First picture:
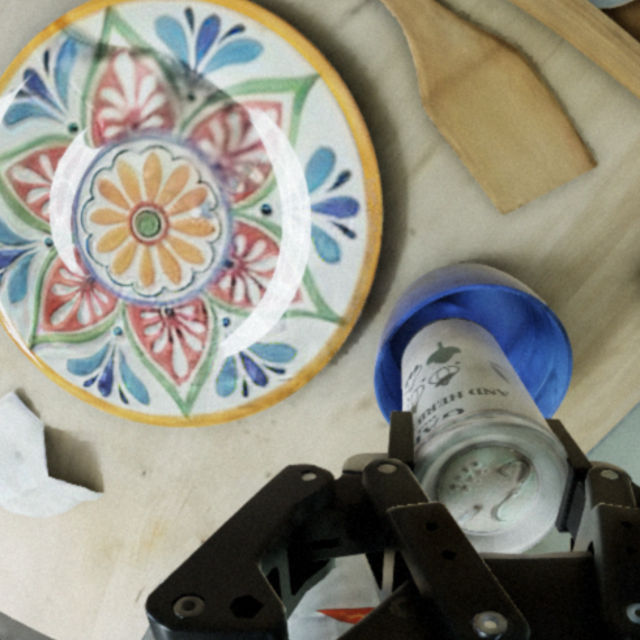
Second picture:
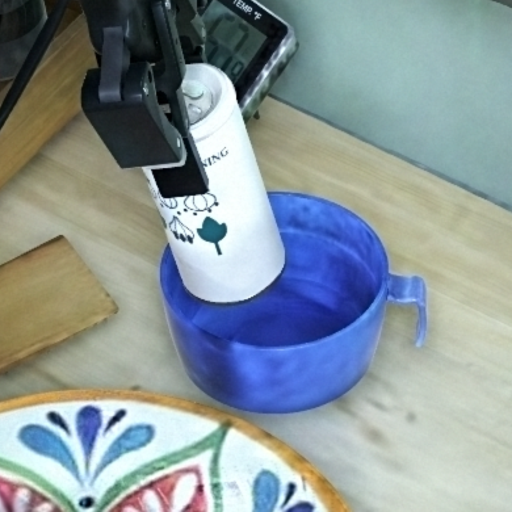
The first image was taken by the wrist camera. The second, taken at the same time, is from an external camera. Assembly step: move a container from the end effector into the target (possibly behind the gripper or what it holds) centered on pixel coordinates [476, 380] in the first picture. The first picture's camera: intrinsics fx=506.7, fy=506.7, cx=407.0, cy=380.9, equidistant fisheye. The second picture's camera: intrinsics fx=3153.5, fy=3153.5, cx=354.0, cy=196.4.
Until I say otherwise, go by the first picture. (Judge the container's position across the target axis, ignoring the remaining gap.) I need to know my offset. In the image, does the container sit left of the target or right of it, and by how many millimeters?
Left of it, 9.5 mm

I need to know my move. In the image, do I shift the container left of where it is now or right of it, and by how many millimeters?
Right of it, 9.5 mm

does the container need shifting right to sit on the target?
yes

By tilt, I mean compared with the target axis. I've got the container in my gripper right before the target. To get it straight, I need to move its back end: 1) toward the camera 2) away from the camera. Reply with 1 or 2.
2

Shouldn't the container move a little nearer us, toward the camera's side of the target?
No

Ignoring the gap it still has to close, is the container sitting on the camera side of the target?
Yes
